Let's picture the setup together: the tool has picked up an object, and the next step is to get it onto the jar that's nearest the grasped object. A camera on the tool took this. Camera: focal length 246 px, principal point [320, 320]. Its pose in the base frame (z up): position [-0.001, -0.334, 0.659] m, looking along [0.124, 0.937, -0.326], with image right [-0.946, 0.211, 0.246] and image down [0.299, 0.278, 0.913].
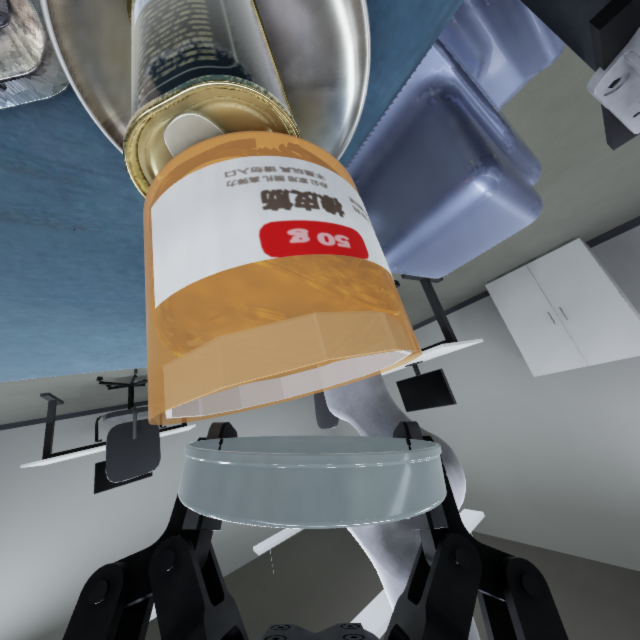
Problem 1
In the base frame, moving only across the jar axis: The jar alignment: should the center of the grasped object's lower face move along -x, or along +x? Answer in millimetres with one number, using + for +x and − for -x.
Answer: -2.3

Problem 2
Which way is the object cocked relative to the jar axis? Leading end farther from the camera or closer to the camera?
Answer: farther

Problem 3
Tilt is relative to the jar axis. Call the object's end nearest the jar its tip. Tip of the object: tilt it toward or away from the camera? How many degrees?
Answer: Toward, 2°

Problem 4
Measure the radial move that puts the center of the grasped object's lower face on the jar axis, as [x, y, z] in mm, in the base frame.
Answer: [-2.3, -14.4, 0.0]

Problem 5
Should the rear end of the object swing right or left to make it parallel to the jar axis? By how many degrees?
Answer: right, 14 degrees

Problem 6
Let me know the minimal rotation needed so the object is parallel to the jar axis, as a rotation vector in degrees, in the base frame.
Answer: [-6, -13, 0]

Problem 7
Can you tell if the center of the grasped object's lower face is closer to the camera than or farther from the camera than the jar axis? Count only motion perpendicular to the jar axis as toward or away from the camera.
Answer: farther

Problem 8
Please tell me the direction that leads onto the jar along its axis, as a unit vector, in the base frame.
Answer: [0.00, 0.00, -1.00]

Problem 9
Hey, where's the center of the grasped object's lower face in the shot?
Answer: [314, 440]

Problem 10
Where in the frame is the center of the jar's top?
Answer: [297, 387]

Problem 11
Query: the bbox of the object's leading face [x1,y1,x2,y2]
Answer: [186, 435, 440, 454]

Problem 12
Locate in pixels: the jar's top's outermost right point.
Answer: [402, 360]

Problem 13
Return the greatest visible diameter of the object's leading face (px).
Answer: 254 px

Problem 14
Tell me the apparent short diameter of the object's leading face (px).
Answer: 19 px

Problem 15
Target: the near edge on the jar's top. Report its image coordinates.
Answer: [291, 369]

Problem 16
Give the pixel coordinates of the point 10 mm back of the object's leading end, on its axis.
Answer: [313, 472]

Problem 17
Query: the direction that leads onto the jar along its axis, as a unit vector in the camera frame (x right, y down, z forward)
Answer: [-0.25, -0.91, 0.33]

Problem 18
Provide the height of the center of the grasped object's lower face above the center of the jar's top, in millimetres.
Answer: 18.7 mm

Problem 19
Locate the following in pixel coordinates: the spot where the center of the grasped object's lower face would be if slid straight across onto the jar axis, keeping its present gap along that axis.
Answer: [310, 447]

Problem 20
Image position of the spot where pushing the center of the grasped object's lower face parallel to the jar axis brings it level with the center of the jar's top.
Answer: [302, 390]

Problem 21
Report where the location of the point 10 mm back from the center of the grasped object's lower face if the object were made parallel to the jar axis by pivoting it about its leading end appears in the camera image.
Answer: [320, 470]
